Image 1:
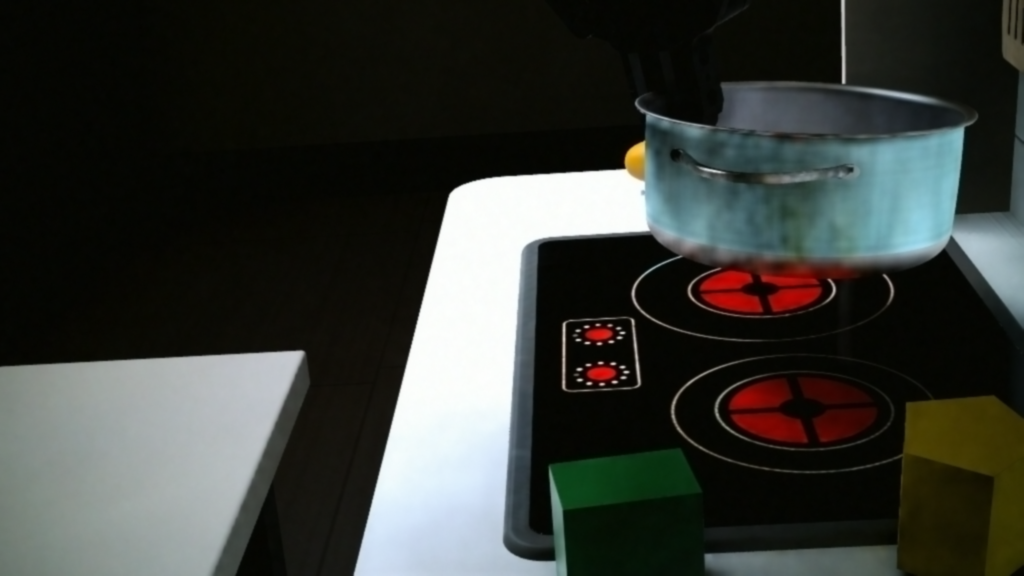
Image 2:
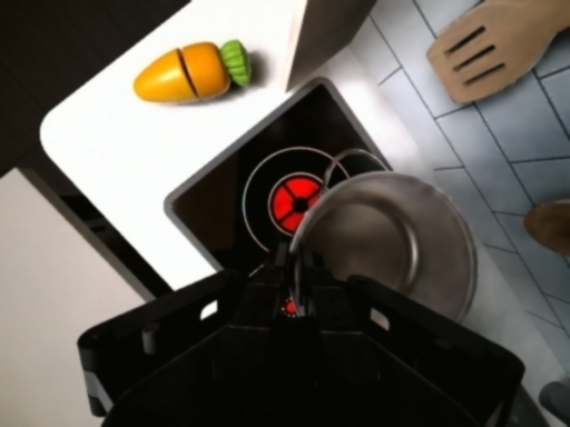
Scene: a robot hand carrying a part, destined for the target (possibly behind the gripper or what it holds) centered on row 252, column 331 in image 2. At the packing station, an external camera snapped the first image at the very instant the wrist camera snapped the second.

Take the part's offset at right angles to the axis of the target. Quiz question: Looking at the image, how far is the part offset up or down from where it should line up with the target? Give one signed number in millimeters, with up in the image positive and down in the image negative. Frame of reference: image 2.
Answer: +7.1 mm
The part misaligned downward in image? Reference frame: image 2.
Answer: No
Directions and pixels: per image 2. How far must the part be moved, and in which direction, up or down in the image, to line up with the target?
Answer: 7.1 mm down
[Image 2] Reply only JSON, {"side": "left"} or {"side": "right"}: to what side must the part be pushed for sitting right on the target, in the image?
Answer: {"side": "left"}
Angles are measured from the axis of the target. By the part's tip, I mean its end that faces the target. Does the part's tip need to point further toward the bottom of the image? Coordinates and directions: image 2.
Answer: No
